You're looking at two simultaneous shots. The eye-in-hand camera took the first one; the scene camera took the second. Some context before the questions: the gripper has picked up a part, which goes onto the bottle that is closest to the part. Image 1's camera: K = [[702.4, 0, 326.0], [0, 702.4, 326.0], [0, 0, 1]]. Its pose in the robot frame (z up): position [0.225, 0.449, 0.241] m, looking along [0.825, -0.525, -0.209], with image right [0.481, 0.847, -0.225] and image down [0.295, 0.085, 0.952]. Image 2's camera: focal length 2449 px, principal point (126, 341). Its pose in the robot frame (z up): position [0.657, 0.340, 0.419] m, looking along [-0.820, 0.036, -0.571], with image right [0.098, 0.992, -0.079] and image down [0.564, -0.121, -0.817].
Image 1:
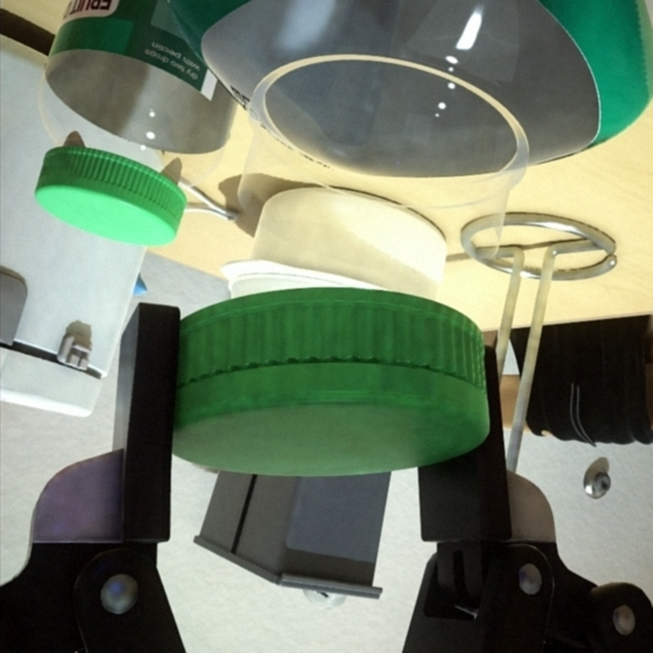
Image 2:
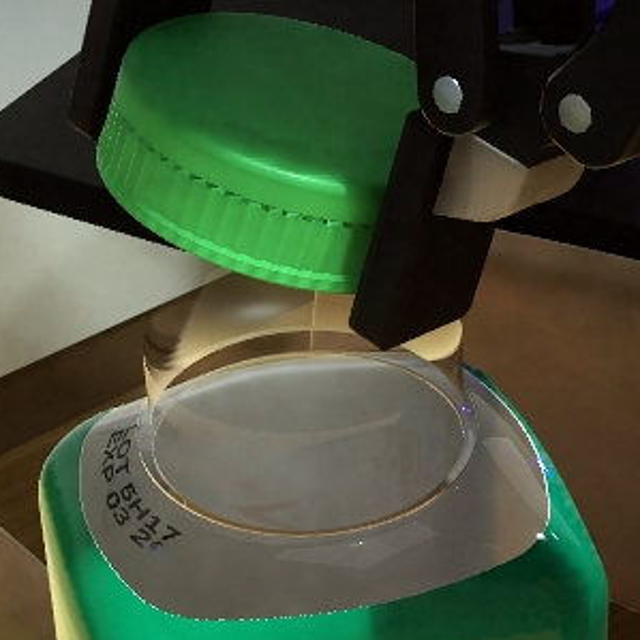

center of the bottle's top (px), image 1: (383, 151)
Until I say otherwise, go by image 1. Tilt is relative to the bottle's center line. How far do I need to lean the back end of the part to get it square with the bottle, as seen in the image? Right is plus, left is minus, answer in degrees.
-14°
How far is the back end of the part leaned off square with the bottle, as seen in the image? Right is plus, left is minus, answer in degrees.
14°
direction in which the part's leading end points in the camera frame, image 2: [-0.22, 0.83, 0.51]
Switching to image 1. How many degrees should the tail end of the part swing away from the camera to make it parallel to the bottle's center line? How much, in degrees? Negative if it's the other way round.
+11
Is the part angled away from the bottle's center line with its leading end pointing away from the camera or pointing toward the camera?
away
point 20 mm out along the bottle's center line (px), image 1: (362, 243)
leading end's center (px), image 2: (281, 193)
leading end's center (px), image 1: (322, 355)
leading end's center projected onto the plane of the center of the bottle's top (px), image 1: (371, 147)
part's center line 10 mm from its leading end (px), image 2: (298, 137)
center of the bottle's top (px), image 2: (306, 419)
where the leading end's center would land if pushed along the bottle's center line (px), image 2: (292, 415)
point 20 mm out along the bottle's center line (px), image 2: (301, 319)
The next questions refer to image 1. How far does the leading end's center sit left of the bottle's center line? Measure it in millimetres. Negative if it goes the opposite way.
+3
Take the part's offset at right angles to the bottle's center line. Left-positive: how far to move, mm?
-3 mm
